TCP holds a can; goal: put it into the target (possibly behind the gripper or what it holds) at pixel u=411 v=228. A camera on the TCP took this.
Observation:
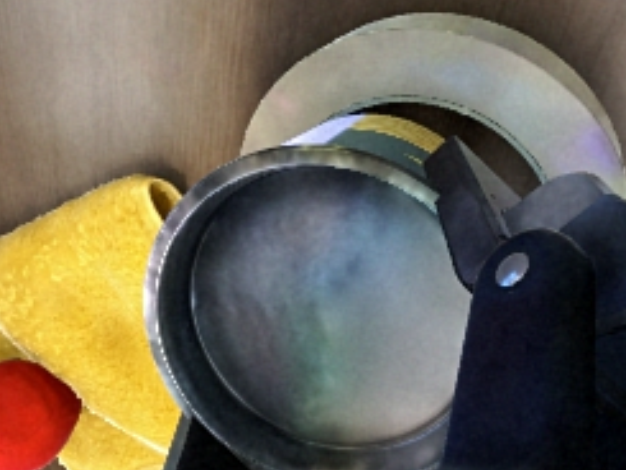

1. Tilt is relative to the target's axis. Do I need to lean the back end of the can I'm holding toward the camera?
No.
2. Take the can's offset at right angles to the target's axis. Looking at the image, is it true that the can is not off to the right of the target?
Yes
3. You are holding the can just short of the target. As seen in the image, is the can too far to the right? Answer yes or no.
No
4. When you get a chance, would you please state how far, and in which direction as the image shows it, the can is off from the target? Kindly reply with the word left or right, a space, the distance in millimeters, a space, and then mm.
left 9.9 mm
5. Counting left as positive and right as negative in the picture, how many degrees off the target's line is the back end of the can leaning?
-2°
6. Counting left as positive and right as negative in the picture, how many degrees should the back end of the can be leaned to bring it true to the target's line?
2°
